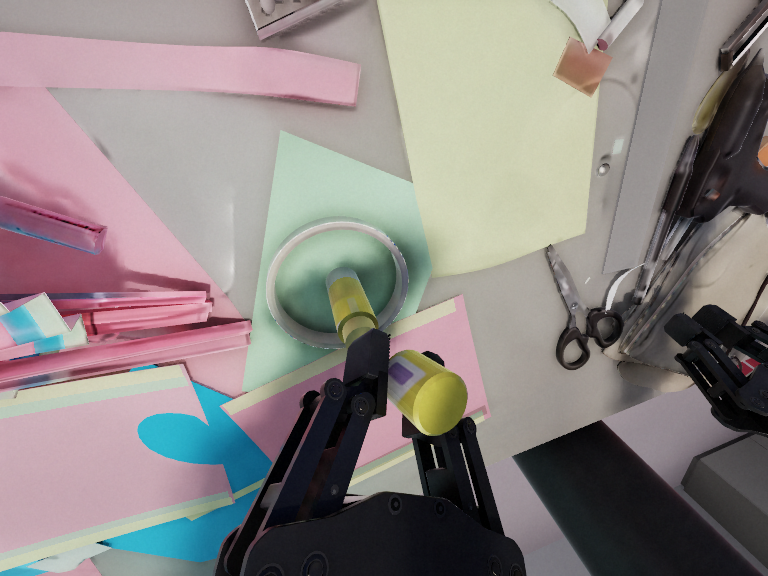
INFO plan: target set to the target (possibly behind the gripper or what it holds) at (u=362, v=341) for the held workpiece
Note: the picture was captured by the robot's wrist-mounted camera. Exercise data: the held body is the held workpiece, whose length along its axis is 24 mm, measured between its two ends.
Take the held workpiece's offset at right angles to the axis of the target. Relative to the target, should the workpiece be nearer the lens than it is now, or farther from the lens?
Farther
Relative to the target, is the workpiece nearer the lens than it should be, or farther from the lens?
Nearer
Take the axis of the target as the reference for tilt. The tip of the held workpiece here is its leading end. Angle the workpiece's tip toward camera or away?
toward
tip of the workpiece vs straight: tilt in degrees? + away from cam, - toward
+13.6°
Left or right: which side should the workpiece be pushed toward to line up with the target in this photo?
left
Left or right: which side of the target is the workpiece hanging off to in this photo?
right
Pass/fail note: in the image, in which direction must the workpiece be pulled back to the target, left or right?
Left
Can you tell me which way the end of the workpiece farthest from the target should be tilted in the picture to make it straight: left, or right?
Left
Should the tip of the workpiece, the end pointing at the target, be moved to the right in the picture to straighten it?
Yes
